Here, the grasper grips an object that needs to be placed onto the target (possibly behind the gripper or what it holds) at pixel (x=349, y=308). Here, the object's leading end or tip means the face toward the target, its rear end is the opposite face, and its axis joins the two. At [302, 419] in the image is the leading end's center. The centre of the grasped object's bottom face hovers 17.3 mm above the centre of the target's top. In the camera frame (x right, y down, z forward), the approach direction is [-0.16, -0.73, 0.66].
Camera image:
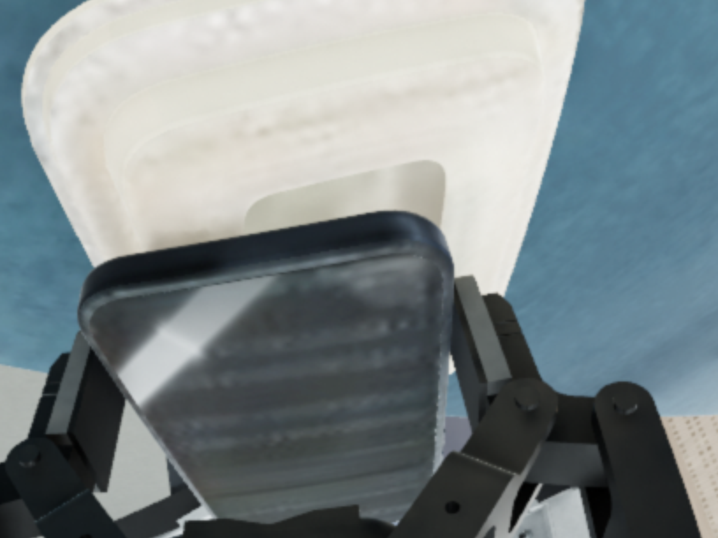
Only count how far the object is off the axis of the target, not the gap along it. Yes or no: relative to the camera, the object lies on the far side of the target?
Yes
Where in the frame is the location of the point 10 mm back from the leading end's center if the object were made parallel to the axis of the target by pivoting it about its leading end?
[309, 448]
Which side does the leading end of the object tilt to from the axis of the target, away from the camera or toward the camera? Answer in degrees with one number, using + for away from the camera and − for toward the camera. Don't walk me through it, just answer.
8.0
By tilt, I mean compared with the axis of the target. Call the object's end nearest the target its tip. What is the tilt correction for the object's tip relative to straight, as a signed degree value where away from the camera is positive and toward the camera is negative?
-8.0°
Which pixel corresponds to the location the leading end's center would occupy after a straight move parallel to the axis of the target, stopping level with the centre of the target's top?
[291, 369]
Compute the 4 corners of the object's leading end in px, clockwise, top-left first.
[61, 256], [446, 195], [431, 495], [229, 521]
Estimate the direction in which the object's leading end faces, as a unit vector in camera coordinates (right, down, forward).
[-0.02, -0.66, 0.75]
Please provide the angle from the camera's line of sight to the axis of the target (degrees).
61.8°
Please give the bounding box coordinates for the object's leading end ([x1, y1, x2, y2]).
[61, 195, 446, 521]
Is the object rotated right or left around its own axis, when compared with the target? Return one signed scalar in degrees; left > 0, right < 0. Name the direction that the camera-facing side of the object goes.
2.8
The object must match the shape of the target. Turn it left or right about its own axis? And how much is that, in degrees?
Right, 2.8°
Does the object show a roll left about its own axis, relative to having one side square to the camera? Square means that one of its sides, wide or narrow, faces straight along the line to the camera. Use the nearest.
Yes
